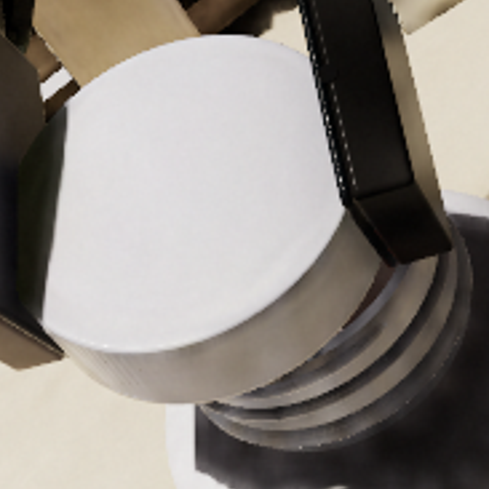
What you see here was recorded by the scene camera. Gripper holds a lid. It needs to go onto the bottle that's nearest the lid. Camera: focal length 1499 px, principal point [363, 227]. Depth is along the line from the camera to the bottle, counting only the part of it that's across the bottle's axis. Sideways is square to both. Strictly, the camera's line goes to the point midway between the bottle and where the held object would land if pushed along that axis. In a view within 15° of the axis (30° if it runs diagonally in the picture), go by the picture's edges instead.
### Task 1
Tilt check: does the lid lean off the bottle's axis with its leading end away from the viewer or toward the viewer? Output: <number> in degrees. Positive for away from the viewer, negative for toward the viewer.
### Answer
8

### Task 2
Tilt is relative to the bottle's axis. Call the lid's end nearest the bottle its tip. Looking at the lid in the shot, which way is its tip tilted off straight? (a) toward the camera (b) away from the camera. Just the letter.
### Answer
b

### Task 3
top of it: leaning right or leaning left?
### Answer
right

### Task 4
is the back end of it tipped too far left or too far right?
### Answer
right

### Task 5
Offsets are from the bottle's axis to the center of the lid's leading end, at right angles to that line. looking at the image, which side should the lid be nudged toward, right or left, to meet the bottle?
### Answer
right

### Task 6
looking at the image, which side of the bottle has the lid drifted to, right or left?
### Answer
left
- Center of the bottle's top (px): [280, 248]
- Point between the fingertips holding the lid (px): [197, 296]
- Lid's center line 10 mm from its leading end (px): [180, 190]
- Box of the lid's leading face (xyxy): [47, 94, 390, 405]
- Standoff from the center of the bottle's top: 5.8 mm
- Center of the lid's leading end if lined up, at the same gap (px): [257, 216]
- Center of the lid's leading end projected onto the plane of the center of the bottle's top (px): [237, 271]
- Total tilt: 9 degrees
